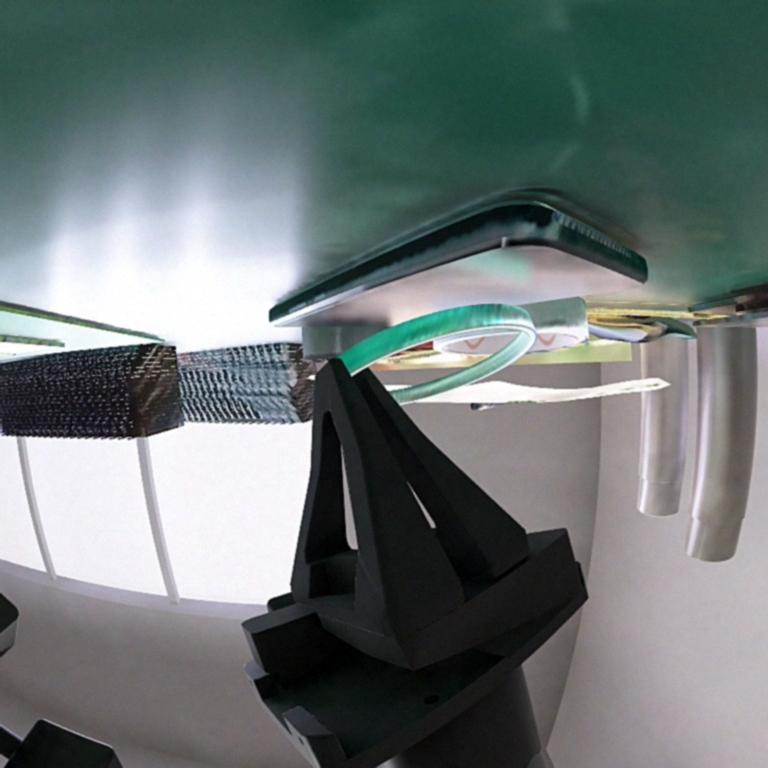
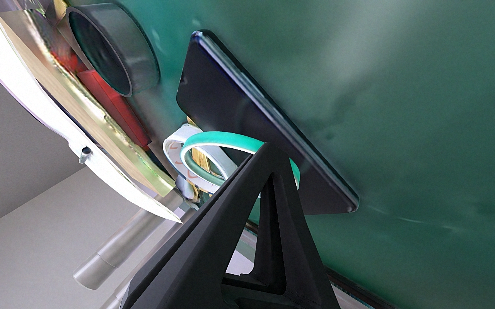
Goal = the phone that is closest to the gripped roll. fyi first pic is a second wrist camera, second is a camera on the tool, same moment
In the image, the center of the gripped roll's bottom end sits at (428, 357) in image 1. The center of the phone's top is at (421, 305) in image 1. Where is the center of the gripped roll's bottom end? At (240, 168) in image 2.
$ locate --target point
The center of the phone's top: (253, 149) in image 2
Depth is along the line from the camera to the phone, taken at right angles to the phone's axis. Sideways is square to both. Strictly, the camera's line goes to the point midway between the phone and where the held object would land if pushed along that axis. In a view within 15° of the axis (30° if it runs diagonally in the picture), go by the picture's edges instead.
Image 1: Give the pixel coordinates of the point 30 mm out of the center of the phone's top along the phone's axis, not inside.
(425, 383)

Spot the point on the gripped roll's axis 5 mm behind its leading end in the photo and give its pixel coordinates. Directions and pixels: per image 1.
(432, 369)

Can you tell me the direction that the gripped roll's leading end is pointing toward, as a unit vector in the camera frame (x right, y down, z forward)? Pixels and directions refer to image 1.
[-0.26, -0.93, 0.26]

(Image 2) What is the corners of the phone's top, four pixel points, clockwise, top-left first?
(192, 23), (363, 213), (286, 217), (173, 102)

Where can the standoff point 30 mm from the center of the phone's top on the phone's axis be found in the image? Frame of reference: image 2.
(231, 176)

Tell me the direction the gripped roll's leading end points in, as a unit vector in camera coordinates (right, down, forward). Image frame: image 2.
[0.25, -0.84, 0.48]

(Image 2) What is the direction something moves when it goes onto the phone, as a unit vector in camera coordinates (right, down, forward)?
[0.54, -0.62, 0.58]

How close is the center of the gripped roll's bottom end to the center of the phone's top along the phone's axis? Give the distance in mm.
20.1 mm

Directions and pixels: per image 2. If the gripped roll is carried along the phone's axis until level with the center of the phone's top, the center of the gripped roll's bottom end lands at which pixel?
(254, 151)

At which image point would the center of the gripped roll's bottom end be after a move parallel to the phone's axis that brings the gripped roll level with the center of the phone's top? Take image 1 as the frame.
(425, 305)

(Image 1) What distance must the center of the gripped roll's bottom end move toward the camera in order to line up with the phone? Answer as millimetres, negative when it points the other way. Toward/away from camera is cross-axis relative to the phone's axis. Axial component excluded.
-0.7

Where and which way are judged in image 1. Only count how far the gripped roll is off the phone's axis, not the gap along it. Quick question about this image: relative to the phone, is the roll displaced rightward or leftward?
It's displaced rightward.

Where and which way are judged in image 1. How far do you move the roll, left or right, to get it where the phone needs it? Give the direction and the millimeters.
1.5 mm left

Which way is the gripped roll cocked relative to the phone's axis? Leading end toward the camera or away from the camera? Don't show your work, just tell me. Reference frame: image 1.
Away

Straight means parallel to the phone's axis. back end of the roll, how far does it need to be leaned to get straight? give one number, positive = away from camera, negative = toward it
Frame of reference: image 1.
+17°

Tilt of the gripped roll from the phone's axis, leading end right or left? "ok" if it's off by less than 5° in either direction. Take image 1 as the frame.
Left
